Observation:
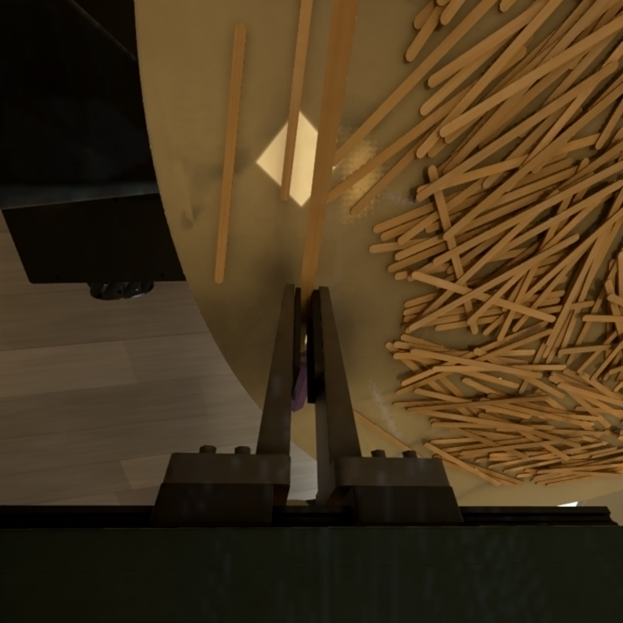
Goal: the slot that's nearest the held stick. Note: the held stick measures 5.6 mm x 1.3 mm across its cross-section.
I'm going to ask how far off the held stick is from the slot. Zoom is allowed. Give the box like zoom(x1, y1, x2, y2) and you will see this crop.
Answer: zoom(230, 300, 330, 400)
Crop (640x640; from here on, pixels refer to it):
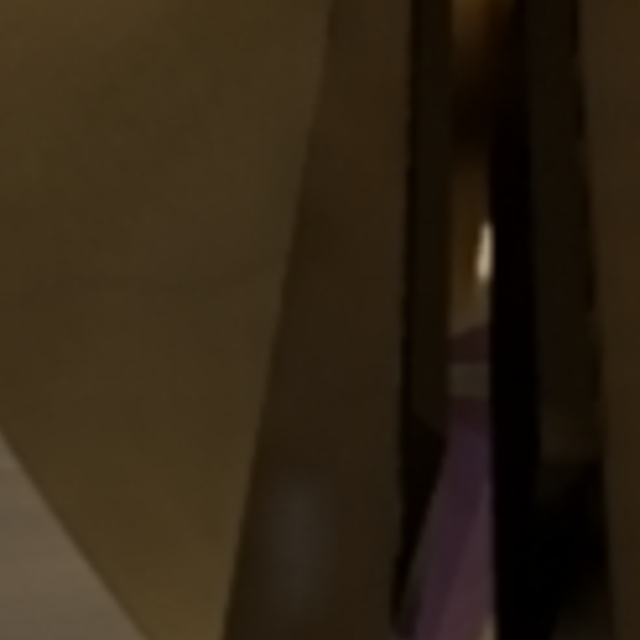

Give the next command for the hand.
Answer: Swing the held stick's tail end 4° right, pivoting on its leading end. Turn it 15° counterclockwise, as seen from its tail end. Move the held stick 6.1 mm right and 2.9 mm farther from the camera. Then push it straight in.
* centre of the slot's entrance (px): (493, 381)
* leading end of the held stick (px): (437, 309)
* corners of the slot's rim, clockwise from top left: (452, 366), (531, 371), (534, 396), (454, 392)
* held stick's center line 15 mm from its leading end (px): (454, 186)
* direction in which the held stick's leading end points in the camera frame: [-0.12, 0.70, 0.70]
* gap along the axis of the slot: 11.0 mm
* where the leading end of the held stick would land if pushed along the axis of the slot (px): (416, 388)
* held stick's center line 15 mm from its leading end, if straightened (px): (469, 187)
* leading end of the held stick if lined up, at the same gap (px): (517, 303)
